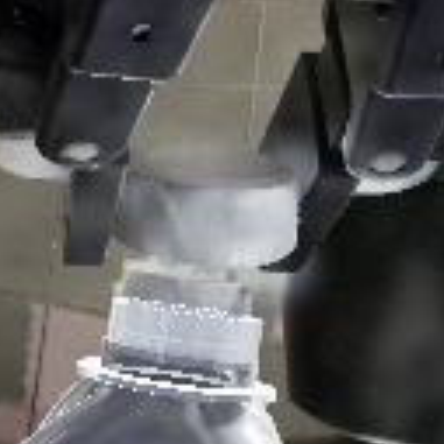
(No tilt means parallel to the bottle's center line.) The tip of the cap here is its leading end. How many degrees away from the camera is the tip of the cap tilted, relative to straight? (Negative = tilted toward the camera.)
20.7°
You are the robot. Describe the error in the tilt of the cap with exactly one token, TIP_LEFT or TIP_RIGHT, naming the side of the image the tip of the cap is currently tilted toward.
TIP_RIGHT
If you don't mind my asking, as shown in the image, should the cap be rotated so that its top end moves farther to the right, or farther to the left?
Its top end should move 1.9° farther to the right.
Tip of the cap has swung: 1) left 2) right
2
